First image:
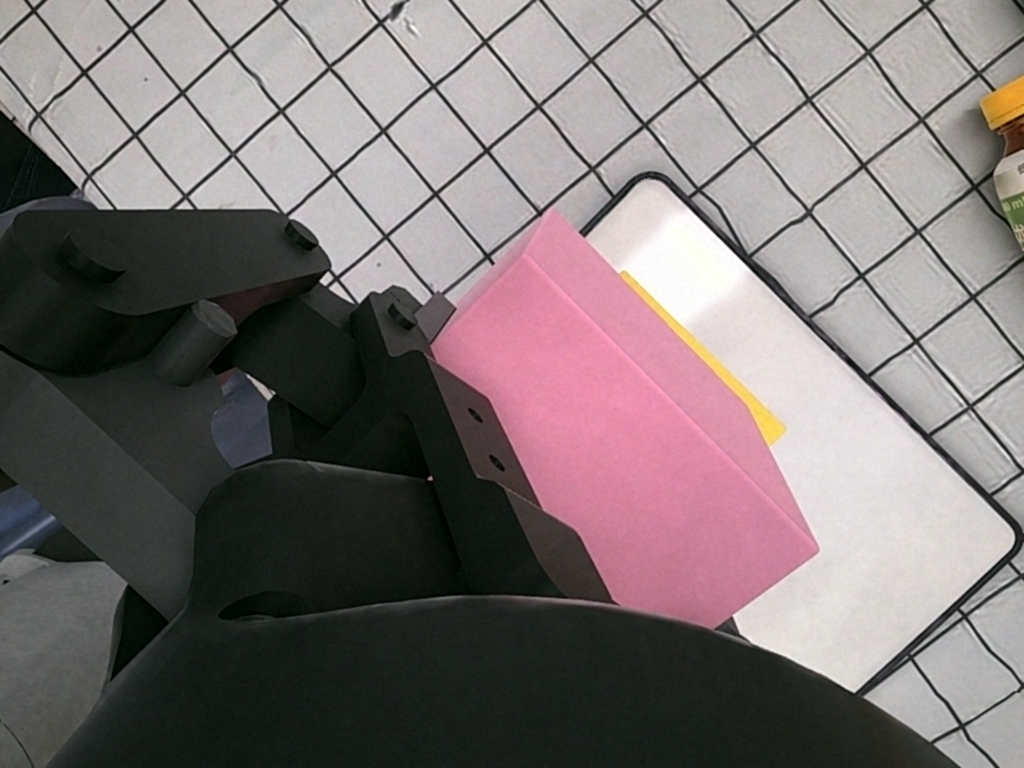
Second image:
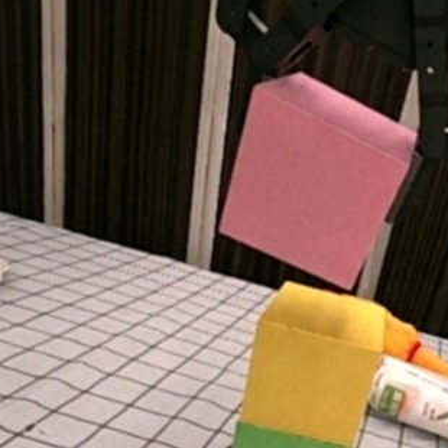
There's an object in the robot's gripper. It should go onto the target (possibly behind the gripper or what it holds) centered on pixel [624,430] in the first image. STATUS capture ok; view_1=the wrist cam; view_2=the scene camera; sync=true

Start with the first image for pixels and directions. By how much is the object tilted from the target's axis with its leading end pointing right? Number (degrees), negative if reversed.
2
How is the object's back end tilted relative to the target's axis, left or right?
left
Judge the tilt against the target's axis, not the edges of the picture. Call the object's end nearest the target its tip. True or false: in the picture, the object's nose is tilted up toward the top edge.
True
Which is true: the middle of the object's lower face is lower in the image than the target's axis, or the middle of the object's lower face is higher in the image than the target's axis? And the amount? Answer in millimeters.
12.1 mm higher
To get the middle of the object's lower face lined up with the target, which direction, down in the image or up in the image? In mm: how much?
12.1 mm down
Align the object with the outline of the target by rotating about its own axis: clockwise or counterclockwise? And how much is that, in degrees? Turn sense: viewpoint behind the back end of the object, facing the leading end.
1° counterclockwise
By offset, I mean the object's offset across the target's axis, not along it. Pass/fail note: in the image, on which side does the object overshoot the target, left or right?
Left
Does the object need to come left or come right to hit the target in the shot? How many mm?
Right, 21.5 mm
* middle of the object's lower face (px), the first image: (551, 402)
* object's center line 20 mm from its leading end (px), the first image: (545, 432)
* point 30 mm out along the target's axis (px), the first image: (631, 443)
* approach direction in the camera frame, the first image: [0.08, -0.06, 1.00]
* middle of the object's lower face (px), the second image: (304, 235)
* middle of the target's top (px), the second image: (329, 312)
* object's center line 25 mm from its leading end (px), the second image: (318, 196)
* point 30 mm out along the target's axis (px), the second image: (340, 266)
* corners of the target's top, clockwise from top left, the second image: (286, 280), (385, 307), (383, 351), (256, 318)
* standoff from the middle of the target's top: 43.7 mm
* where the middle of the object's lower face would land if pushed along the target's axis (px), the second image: (289, 305)
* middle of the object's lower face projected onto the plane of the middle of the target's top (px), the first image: (554, 390)
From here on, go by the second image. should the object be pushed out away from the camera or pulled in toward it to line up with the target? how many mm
pushed out away from the camera, 4.3 mm
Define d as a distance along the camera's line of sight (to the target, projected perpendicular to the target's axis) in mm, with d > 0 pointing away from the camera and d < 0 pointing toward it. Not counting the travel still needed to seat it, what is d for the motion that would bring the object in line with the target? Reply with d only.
4.3
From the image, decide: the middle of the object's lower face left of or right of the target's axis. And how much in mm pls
24.3 mm left
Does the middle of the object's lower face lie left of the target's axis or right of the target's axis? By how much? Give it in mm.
24.3 mm left
